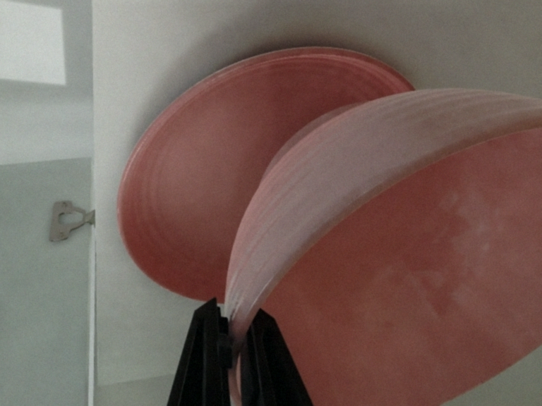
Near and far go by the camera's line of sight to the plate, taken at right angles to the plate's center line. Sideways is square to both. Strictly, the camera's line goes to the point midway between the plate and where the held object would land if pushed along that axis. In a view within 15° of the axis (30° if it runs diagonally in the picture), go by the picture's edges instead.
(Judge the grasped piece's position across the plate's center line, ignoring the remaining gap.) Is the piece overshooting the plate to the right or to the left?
right

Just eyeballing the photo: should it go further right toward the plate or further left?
It should go further left.

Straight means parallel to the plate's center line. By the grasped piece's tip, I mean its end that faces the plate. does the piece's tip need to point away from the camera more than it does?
no

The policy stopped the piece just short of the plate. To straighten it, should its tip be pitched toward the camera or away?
Its tip should be pitched toward the camera.

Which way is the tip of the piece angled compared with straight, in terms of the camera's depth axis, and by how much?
Away from the camera, 5°

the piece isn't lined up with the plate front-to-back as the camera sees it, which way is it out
forward, toward the camera

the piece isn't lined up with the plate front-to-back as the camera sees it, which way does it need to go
back, away from the camera

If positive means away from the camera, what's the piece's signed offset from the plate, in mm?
-14 mm
